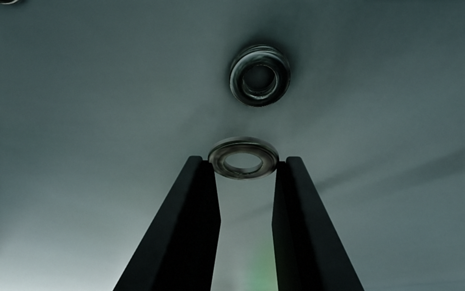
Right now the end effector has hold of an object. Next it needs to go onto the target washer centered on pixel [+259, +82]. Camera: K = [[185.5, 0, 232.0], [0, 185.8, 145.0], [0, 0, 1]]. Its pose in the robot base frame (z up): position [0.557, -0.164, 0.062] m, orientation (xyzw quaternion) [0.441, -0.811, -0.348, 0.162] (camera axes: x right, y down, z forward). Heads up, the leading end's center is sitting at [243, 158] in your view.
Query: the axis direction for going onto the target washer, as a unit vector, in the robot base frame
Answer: [0.00, 0.00, -1.00]
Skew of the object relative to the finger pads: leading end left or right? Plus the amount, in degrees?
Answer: Can't tell exactly from this view: probably between 6.0 degrees left and 27.0 degrees right. I'd look again from closer, or from another side.
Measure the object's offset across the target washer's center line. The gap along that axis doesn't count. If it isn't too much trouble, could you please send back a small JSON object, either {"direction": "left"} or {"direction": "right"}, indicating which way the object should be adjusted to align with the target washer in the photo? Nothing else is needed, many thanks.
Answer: {"direction": "right"}
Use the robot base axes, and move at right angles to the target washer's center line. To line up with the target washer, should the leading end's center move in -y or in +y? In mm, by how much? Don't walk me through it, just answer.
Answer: 10.4 mm -y
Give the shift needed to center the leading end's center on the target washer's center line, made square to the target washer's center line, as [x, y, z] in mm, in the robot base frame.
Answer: [7.2, -10.4, 0.0]
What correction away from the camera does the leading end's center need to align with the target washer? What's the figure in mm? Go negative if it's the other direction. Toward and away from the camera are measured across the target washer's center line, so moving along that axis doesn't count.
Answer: -11.2
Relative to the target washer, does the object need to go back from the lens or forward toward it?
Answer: Forward toward the lens, 11.2 mm.
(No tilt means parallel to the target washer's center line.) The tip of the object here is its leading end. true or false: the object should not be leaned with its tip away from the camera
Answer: false
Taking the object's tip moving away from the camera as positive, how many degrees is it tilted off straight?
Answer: -7.2°
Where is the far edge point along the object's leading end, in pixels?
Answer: [245, 175]
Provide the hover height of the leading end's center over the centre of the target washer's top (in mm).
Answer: 22.3
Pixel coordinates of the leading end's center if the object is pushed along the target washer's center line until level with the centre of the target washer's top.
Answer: [243, 112]
